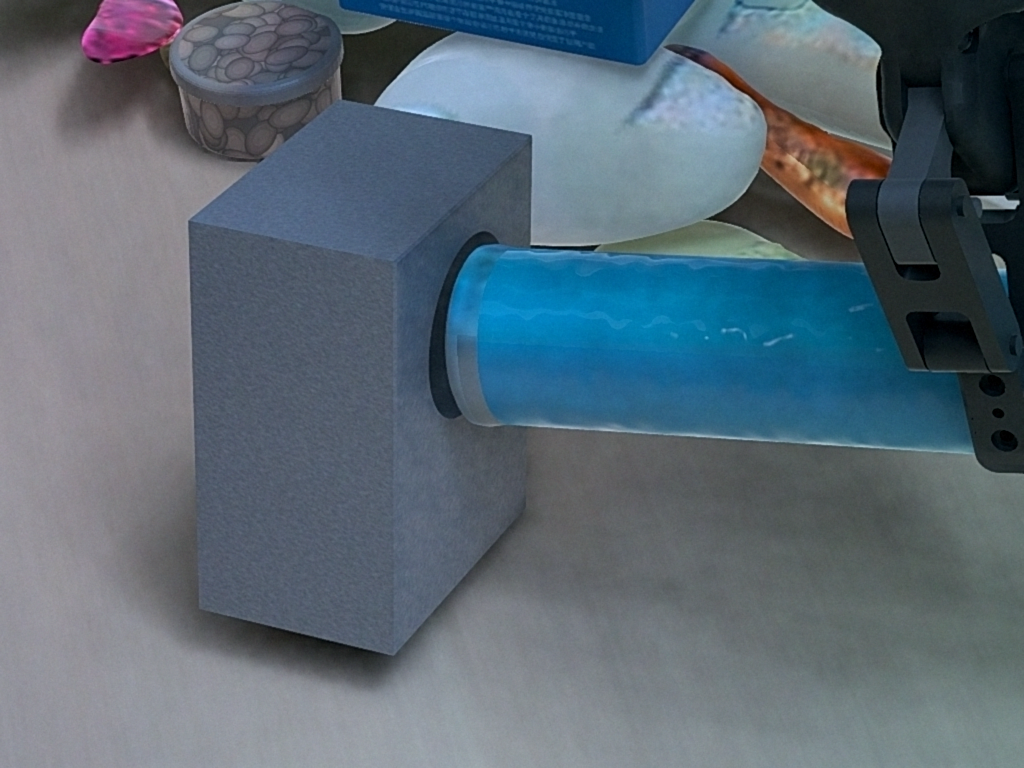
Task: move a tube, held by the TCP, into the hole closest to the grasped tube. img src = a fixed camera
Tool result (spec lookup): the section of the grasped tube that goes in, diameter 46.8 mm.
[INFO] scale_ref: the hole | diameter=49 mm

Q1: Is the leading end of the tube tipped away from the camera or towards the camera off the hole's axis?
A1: away
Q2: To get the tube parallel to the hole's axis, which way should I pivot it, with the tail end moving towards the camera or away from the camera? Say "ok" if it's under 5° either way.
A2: ok
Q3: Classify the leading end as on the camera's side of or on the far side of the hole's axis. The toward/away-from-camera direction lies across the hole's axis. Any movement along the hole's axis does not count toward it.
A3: far side
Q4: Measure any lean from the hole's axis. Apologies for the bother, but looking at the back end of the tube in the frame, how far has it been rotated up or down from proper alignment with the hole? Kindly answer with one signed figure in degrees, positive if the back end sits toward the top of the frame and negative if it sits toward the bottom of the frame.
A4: +8°
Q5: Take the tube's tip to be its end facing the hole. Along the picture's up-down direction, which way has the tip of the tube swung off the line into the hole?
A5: Downward
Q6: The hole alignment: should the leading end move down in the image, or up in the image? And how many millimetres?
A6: 2 mm up
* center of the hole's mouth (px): (468, 325)
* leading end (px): (478, 334)
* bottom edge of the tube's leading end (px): (472, 424)
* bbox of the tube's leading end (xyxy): [441, 244, 514, 424]
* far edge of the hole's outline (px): (501, 332)
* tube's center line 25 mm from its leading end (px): (568, 339)
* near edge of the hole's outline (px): (433, 317)
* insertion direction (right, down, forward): [-0.92, -0.19, 0.35]
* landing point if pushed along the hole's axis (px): (468, 332)
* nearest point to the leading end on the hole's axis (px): (478, 327)
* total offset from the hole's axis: 2 mm
